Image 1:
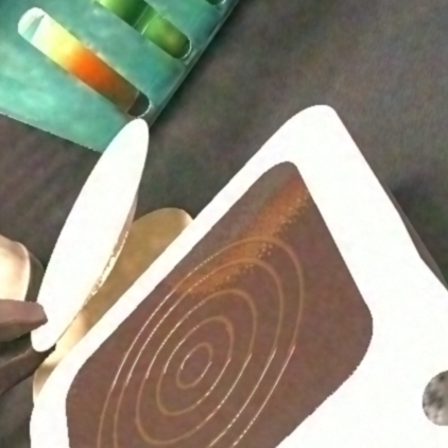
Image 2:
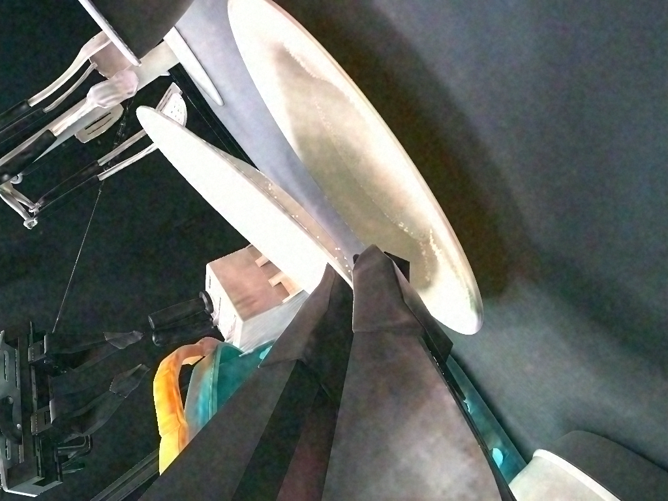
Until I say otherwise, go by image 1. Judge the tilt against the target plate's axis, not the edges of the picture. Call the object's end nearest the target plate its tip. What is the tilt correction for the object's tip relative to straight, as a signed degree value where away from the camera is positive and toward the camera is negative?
+9°
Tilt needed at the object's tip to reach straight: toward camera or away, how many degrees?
Away, 9°
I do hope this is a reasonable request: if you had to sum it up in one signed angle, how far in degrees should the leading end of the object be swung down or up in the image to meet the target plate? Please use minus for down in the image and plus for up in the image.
-10°
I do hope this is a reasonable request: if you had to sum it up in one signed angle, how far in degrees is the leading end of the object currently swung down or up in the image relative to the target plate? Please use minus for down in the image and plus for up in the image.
+10°
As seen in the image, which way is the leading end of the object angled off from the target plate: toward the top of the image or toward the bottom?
top
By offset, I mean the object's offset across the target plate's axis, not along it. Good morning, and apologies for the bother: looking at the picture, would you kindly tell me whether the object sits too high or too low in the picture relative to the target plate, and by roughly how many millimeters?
Too high, by 22.1 mm
